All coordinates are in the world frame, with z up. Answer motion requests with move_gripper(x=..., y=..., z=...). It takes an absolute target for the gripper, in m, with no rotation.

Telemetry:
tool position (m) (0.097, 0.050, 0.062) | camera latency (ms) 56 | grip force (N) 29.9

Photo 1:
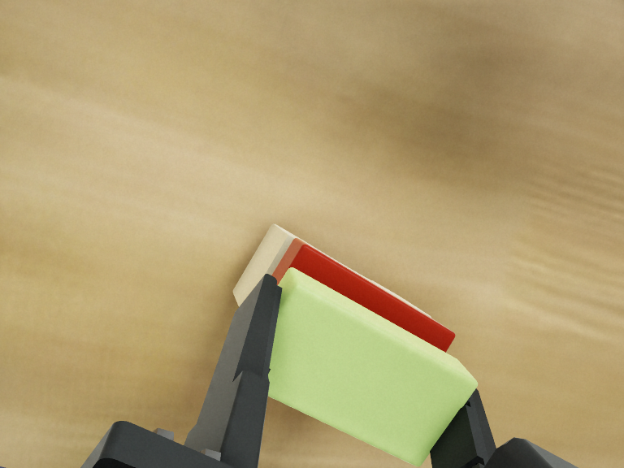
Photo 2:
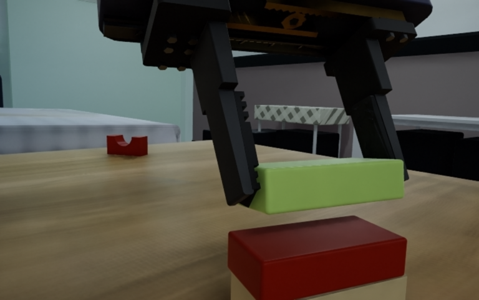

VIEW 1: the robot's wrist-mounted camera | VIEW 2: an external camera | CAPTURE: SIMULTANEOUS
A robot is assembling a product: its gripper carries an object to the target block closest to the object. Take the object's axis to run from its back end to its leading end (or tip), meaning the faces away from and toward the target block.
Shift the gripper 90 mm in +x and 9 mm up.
move_gripper(x=0.187, y=0.050, z=0.071)
